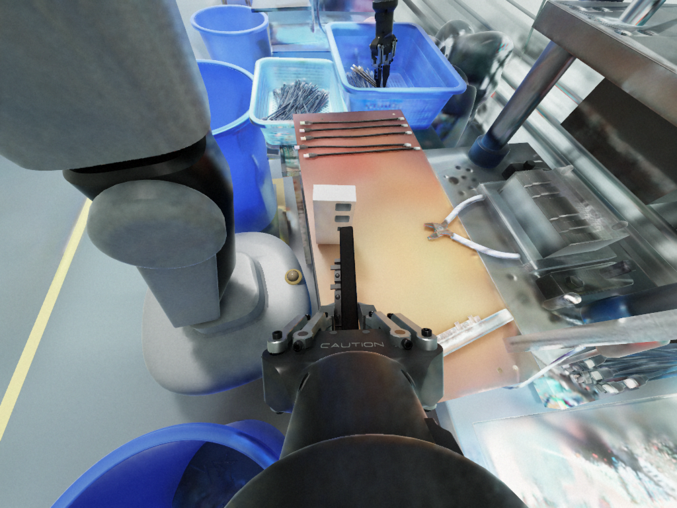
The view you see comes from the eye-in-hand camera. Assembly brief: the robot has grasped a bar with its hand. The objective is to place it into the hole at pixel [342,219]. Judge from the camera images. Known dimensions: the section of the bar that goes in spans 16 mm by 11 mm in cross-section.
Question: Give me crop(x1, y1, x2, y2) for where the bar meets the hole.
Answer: crop(310, 170, 410, 270)
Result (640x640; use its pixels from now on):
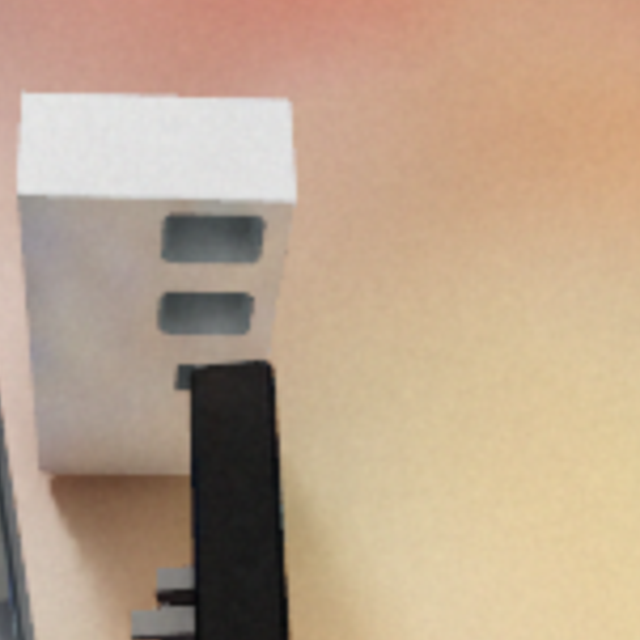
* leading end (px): (233, 375)
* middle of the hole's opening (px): (205, 314)
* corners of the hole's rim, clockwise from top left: (159, 291), (255, 293), (248, 335), (157, 334)
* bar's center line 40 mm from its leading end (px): (240, 555)
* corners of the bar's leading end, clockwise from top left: (190, 361), (270, 354), (274, 389), (196, 396)
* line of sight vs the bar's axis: 52°
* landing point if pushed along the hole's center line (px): (229, 279)

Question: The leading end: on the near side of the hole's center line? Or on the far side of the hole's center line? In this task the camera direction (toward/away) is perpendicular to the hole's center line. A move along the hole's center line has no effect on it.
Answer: near side

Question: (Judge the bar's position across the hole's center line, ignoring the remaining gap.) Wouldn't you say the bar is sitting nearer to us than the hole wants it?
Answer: Yes

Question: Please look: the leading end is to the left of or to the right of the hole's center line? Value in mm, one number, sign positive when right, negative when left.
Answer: 5.2

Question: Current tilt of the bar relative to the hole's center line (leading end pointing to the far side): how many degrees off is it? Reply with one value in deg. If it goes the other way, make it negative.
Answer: 3

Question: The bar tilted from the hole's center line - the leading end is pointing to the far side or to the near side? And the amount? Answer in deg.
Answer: far side, 3°

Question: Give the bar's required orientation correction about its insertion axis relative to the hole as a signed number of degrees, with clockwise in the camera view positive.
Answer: 10°
